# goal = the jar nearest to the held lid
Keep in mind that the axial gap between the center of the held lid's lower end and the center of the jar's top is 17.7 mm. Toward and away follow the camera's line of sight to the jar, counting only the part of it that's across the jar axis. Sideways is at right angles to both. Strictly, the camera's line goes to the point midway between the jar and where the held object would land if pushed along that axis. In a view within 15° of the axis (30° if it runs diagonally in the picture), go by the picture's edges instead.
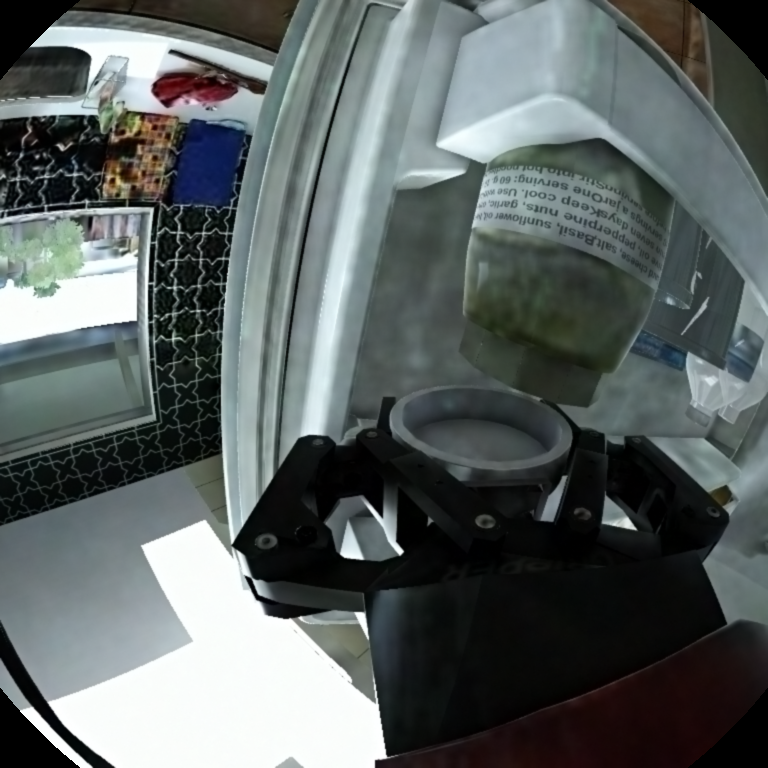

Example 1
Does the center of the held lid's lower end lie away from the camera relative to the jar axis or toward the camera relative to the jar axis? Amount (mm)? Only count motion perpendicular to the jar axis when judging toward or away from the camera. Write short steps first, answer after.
Leading end at (482, 416), jar at (528, 370)
Gap along the axis ≈ 17.7 mm
Pushed straight on, it lands at (497, 377)
Its miss has a component of 17.3 px toward the camera
Scale that way ≈ 0.65 px/mm
Offset = 17.3 / 0.65 = 26.6 mm
Answer: Toward, 26.6 mm
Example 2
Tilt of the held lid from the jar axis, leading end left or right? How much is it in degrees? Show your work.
Leading end at (482, 416)
10 mm back along its center line: (479, 438)
If it were straight, that would be at (474, 437)
The difference has a component of 5.1 px right
At about 2.38 px/mm, that's 5.1 / 2.38 = 2.1 mm
Its rear end leans asin(2.1 / 10) = 12° that way, so its leading end points left
Answer: Left, 12°
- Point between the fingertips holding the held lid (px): (466, 409)
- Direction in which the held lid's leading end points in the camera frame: [0.01, -0.94, -0.34]
